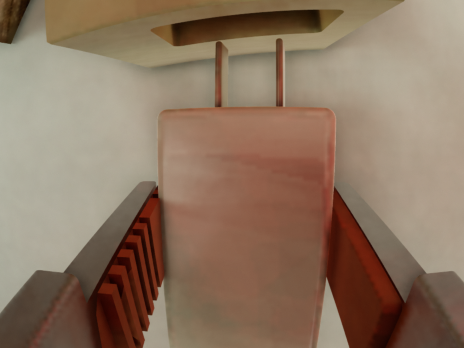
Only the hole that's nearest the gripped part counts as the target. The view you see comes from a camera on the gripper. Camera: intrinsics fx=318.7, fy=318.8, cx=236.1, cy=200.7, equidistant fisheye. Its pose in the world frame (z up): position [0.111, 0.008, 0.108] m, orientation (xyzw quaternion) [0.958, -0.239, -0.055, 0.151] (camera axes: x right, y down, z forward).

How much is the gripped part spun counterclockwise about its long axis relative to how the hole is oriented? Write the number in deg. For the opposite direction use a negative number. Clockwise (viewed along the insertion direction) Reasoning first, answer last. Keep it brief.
Across its leading end, its midline runs from (219, 45) to (283, 42)
Matched to the hole, that would run from (218, 43) to (283, 44)
So it's rolled about 10° counterclockwise
So: 10
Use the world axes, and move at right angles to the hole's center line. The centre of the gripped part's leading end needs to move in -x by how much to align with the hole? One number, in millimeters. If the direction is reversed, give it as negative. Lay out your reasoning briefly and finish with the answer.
Move right ≈ -0.3 mm, along [0.93, -0.38, 0.03]
Move away from the camera ≈ -2.9 mm, along [0.02, -0.01, -1.00]
x: -0.3 × 0.93 + -2.9 × 0.02 = -0.3 mm
So: 0.3
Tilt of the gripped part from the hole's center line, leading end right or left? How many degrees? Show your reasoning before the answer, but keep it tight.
Leading end at (250, 43)
50 mm back along its center line: (248, 270)
If it were straight, that would be at (270, 256)
The difference has a component of 22.8 px left
At about 4.22 px/mm, that's 22.8 / 4.22 = 5.4 mm
Its rear end leans asin(5.4 / 50) = 6° that way, so its leading end points right
So: 6° right
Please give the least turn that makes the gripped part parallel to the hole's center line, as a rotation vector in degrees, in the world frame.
[7, -3, 6]
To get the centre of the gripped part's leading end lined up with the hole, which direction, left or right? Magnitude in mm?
0.3 mm left
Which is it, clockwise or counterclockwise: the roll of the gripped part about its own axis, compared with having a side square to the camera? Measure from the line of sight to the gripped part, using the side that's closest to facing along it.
Counterclockwise
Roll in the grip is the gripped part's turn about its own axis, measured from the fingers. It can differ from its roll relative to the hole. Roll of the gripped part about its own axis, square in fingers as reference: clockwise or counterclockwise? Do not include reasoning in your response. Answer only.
Counterclockwise
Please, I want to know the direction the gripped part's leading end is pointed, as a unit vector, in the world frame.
[0.47, 0.87, -0.14]
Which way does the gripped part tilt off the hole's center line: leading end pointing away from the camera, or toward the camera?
Away
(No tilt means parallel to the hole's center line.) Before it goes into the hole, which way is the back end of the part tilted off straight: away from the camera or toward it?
The back end is tilted 8° toward the camera.
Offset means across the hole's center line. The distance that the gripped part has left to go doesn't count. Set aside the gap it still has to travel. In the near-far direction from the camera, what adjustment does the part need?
Move it nearer the camera.
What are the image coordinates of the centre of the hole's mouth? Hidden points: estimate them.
(247, 27)
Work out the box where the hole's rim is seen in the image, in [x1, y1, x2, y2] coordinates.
[147, 9, 346, 47]
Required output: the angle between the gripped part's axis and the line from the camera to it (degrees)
72
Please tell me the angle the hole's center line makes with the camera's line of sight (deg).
77
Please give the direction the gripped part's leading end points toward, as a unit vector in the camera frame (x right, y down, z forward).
[0.01, -0.98, -0.18]
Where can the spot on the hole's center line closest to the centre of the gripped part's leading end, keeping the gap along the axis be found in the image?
(249, 41)
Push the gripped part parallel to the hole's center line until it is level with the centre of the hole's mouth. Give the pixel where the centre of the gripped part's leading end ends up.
(249, 30)
